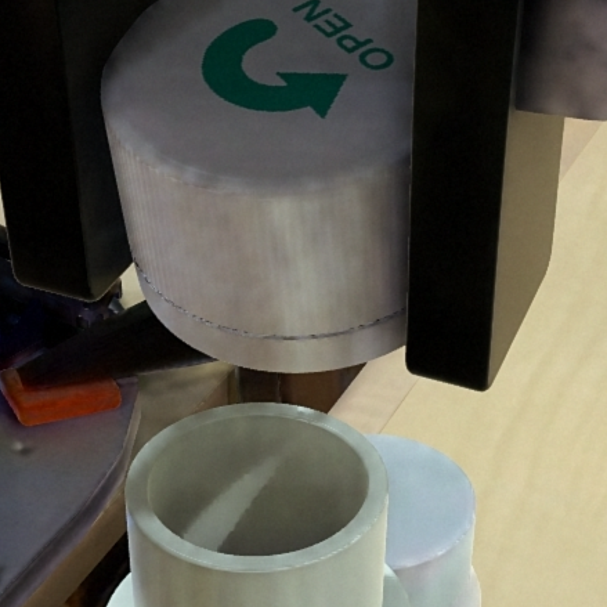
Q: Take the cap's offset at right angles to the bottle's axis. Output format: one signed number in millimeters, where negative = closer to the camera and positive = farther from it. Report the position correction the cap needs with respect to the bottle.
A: -5
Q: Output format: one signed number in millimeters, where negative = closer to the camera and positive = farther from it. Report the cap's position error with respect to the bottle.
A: 5
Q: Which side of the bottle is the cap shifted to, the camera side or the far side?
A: The far side, 5 mm.
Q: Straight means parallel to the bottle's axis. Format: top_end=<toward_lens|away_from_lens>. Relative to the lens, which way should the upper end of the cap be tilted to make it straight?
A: top_end=away_from_lens
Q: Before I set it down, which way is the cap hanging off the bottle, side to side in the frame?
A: Right
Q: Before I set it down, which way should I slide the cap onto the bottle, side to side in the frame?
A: Left
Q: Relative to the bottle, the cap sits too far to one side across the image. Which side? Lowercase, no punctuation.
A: right
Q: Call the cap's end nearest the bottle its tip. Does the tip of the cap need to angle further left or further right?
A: Further left
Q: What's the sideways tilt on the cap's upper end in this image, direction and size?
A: Left, 5.8°
